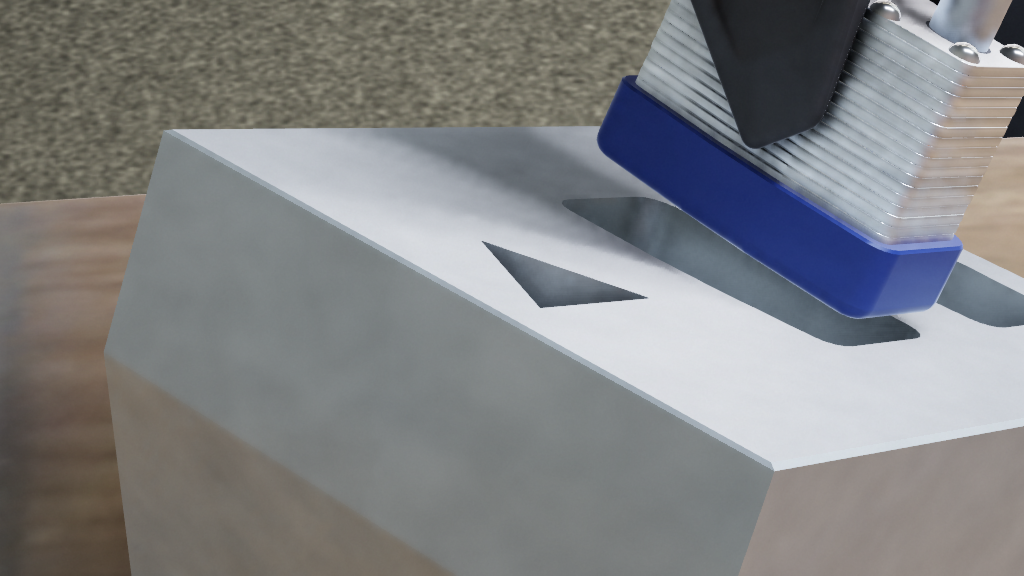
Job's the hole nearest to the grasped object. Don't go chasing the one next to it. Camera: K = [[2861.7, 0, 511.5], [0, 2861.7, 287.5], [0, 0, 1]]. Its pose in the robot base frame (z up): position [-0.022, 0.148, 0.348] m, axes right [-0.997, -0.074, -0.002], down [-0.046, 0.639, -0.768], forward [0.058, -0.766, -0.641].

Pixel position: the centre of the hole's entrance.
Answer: (738, 267)
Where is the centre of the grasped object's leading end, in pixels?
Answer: (758, 230)
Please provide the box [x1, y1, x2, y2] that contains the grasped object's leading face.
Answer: [577, 143, 941, 326]
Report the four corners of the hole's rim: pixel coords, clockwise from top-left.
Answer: (545, 200), (657, 195), (935, 336), (831, 348)
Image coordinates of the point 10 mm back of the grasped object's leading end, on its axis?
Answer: (787, 169)
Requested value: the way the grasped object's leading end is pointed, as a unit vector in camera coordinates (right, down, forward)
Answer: [-0.38, 0.86, 0.34]
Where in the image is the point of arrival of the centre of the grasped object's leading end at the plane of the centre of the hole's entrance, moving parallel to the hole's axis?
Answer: (746, 267)
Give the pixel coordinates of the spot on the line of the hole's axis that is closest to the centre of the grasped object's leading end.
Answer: (751, 230)
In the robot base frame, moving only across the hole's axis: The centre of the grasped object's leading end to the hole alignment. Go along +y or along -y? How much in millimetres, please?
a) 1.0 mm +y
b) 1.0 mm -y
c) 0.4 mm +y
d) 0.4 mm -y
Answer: a
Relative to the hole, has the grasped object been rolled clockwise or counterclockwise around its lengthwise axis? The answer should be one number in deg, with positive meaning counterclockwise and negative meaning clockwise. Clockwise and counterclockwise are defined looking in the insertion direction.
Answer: 1
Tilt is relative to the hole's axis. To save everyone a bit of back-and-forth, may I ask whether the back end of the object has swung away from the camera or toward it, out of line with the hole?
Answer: Toward
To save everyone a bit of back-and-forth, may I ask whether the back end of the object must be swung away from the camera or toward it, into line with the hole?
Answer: Away
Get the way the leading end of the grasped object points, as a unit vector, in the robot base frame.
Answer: [0.36, 0.32, -0.88]
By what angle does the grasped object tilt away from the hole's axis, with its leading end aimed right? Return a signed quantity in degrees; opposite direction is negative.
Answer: -6
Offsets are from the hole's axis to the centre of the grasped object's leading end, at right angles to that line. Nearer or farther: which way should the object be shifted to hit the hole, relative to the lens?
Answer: Nearer
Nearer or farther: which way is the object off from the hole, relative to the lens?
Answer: Farther
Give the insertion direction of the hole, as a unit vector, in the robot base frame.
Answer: [0.26, 0.39, -0.88]
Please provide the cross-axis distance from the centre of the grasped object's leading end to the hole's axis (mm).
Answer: 1.7
